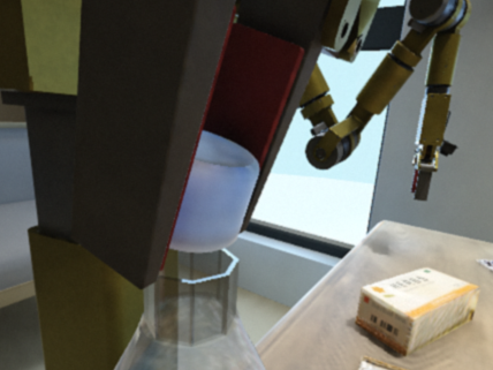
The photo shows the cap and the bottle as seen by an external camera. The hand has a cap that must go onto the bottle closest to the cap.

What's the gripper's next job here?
Tilt the cap's rear end 12.6° to the left and 11.9° further from the camera, pivoting on its leading end. Shift the cap 0.28 cm to the right and 0.18 cm nearer to the camera. Then push it straight on.

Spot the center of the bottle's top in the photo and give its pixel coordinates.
(192, 260)

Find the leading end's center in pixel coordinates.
(182, 220)

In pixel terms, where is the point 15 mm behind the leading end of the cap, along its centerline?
(196, 171)

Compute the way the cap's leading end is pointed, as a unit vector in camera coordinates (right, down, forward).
[-0.33, 0.86, 0.40]

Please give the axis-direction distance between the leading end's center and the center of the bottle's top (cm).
1.13

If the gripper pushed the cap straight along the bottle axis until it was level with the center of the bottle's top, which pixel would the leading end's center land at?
(182, 257)
